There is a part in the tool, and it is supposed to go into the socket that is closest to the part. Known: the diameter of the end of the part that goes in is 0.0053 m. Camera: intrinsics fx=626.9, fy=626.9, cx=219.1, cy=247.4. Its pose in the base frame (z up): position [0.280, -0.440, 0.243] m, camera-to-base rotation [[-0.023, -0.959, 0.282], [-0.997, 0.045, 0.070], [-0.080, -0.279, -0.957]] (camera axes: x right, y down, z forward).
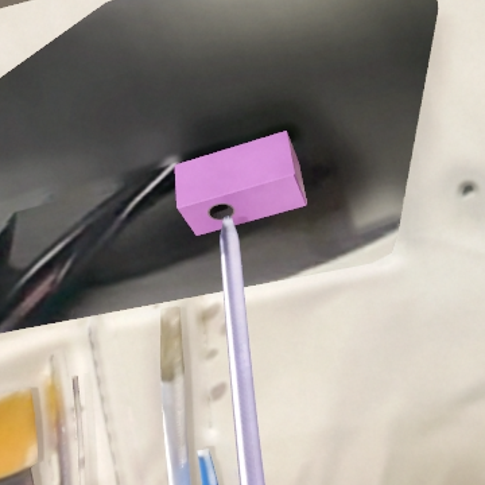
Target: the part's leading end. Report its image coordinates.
(227, 218)
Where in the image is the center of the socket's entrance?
(221, 211)
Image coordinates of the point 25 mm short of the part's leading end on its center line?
(234, 298)
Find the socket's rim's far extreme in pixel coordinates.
(222, 219)
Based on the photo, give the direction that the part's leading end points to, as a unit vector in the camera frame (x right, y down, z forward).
[-0.07, -0.83, 0.55]
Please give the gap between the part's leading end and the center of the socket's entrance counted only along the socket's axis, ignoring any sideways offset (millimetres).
3.9
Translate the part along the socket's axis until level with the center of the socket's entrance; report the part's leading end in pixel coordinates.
(226, 206)
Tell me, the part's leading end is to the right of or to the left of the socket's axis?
right
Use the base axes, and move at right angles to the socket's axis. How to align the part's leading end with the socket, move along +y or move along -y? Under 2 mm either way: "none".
none
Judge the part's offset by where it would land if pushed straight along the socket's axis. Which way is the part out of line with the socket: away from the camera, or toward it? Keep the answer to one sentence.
It is out of line toward the camera.
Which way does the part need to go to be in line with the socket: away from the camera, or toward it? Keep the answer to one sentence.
It needs to go away from the camera.
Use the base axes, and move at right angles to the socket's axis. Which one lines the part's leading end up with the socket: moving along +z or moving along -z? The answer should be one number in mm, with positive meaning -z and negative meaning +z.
1.9
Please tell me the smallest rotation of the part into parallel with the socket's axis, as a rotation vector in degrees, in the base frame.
[0, 1, 1]
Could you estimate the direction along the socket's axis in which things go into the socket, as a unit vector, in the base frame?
[0.95, 0.08, -0.30]
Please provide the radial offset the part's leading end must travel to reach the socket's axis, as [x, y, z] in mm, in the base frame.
[-0.7, 1.6, -1.9]
